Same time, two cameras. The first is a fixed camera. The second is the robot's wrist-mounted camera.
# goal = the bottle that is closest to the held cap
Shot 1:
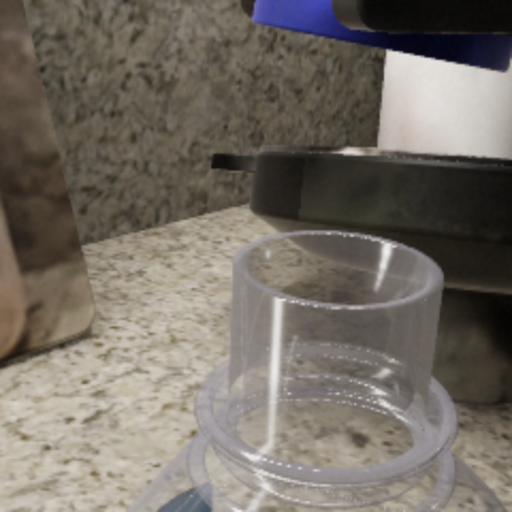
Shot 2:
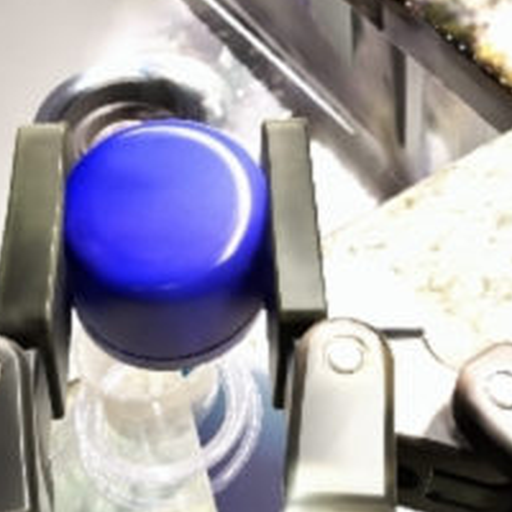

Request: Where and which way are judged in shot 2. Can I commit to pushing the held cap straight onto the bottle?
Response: Not yet. Tilt the held cap's tail end 3.2° left and 9.9° away from the camera, pivoting on its leading end. Move the held cap 6.6 mm left and 8.0 mm away from the camera. Then guide it straight on.
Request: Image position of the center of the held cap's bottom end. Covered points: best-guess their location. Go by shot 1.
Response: (379, 48)
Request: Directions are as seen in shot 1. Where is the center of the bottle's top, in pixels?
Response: (338, 267)
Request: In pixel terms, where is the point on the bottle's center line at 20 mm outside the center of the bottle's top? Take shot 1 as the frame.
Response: (352, 100)
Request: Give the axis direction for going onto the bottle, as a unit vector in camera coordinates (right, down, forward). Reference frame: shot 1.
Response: [-0.07, 0.91, 0.40]
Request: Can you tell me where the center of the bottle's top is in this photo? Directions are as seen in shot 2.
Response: (146, 339)
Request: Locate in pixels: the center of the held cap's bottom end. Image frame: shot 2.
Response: (172, 277)
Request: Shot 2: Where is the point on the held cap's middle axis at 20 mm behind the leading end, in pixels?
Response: (165, 208)
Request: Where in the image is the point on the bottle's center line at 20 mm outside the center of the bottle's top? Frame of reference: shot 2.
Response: (126, 268)
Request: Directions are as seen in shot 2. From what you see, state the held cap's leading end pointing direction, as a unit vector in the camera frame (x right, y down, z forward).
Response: [-0.06, 0.67, 0.74]
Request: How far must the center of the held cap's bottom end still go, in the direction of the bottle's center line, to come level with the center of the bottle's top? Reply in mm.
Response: 24.3 mm
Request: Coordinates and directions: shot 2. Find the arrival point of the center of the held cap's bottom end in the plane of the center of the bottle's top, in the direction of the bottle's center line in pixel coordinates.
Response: (193, 365)
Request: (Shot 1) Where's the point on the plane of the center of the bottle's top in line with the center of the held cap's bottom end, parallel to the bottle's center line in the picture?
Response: (361, 240)
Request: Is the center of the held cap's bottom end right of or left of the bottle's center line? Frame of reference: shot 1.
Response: Right
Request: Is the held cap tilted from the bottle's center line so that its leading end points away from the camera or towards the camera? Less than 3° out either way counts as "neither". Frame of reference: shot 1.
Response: Towards
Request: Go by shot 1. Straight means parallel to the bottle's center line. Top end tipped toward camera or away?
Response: away
